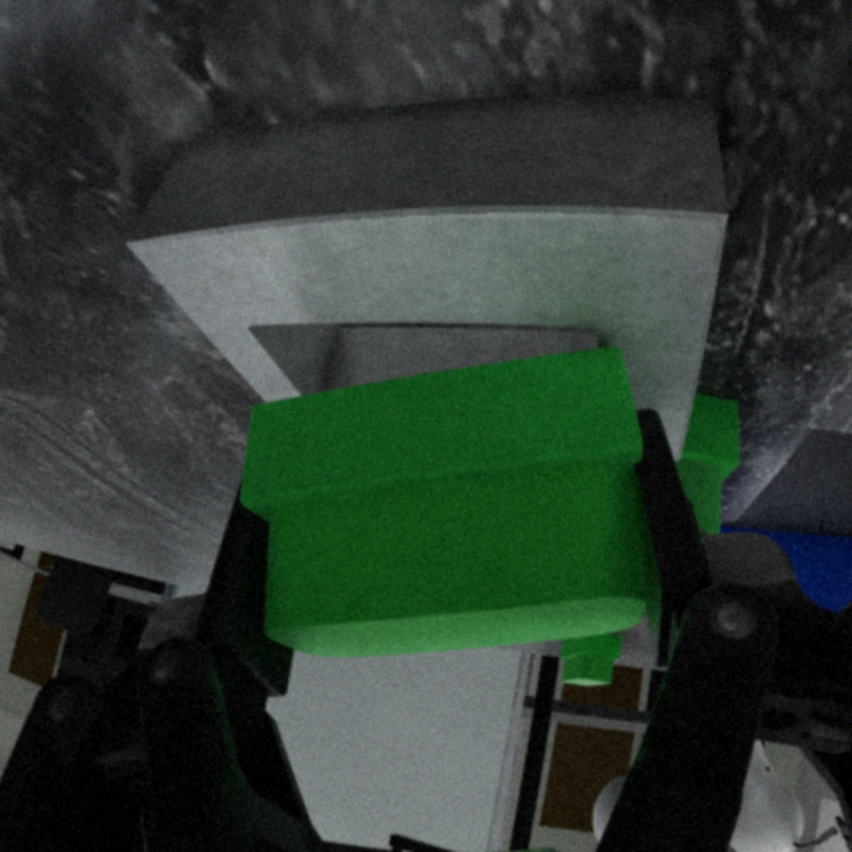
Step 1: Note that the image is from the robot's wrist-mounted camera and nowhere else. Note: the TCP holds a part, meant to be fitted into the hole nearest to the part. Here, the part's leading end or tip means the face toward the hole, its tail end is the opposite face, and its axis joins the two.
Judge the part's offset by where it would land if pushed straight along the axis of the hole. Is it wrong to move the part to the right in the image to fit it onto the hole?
Yes

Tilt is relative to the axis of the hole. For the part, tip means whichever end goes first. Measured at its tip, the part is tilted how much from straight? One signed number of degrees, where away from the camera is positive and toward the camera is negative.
+6°

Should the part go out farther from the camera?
Yes

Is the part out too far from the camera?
No

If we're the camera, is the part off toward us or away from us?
toward us

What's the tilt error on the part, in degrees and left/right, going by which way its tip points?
12° left
